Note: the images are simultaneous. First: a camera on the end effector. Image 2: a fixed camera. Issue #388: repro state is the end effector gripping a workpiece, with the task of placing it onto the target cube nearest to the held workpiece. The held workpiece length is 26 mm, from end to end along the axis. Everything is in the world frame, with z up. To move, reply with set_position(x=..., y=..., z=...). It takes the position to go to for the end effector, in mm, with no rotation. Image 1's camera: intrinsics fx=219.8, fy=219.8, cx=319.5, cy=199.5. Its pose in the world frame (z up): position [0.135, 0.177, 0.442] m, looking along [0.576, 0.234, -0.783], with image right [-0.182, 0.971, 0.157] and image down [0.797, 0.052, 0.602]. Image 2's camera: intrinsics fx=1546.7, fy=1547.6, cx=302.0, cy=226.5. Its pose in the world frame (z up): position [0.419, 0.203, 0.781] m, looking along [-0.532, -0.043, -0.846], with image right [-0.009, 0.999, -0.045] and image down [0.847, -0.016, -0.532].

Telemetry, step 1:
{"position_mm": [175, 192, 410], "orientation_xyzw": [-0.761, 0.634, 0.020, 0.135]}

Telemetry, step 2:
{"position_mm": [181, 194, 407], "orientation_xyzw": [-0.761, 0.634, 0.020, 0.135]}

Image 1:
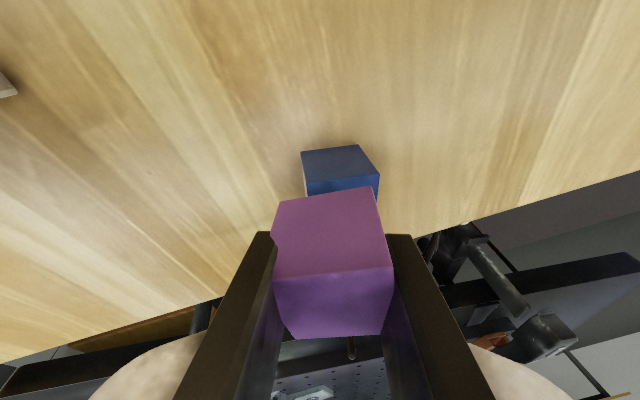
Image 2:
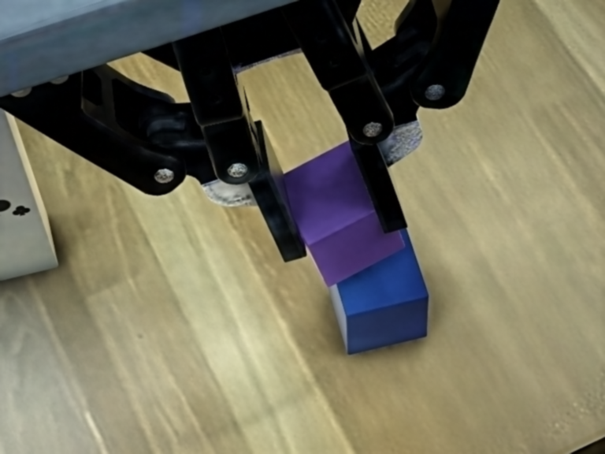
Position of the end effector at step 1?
[175, 192, 410]

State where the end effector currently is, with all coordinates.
[181, 194, 407]

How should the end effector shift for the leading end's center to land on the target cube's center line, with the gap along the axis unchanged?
set_position(x=185, y=202, z=407)

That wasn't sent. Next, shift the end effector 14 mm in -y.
set_position(x=181, y=180, z=407)
